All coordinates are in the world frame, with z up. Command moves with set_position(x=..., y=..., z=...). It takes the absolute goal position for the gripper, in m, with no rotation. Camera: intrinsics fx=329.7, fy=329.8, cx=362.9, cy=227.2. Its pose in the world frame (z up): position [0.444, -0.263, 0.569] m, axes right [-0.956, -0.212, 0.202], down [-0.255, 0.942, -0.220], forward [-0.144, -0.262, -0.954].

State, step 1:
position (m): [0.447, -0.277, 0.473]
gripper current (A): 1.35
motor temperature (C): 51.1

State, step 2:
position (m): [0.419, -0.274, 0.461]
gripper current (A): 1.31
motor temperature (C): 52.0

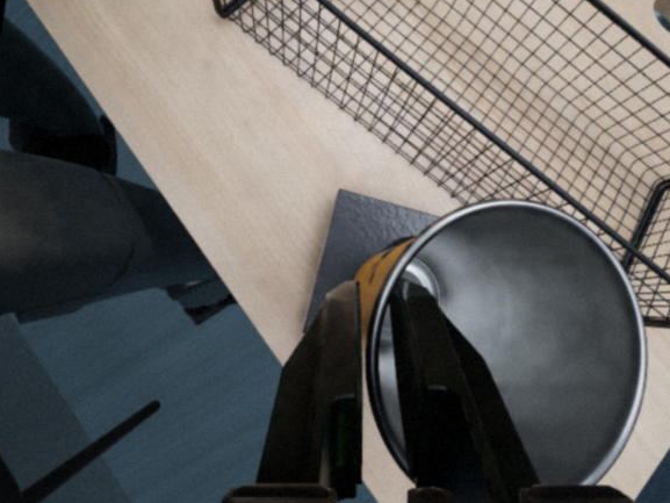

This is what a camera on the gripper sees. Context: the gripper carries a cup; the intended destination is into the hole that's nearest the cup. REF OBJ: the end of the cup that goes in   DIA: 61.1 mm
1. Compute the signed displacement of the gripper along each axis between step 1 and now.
[-0.028, 0.003, -0.012]

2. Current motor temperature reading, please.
52.0 C

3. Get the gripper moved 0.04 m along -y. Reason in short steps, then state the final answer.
Now at [0.419, -0.274, 0.461]
Move by [0.000, -0.040, 0.000]
x: 0.419 + 0.000 = 0.419
y: -0.274 - 0.040 = -0.314
z: 0.461 + 0.000 = 0.461
Answer: set_position(x=0.419, y=-0.314, z=0.461)
